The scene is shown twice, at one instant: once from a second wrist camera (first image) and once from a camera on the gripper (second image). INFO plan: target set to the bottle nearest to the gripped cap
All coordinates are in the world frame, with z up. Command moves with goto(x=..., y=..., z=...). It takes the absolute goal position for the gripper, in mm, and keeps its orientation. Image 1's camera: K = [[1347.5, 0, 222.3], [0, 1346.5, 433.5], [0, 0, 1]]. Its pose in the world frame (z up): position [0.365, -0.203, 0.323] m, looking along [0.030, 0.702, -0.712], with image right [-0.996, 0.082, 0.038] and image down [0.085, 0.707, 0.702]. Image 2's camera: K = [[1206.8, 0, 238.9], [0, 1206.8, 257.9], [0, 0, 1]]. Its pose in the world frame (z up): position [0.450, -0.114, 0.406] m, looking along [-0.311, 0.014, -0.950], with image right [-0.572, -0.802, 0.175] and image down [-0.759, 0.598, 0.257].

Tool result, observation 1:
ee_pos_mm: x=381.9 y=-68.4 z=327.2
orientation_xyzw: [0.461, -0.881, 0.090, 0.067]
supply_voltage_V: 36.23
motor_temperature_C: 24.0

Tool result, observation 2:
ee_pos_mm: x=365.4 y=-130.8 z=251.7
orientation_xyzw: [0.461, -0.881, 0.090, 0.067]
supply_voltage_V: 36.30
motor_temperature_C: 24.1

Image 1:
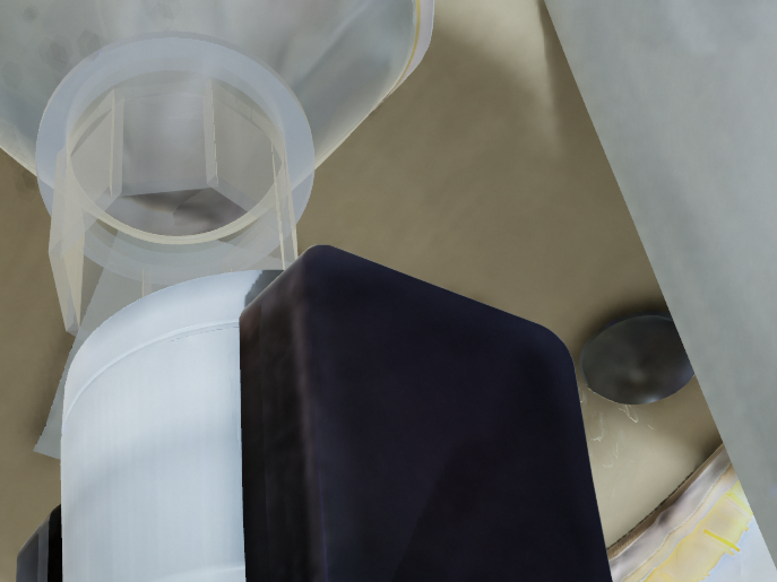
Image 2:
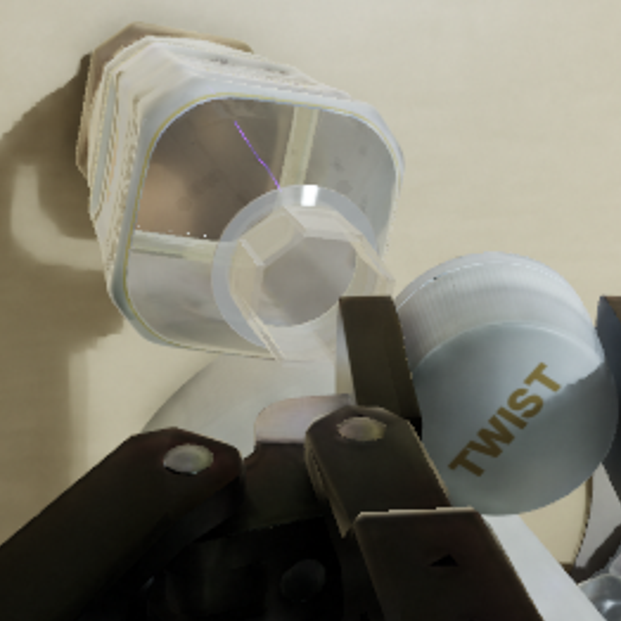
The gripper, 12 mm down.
goto(x=365.4, y=-130.8, z=239.7)
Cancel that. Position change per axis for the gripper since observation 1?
x=-16.5 y=-62.4 z=-75.5
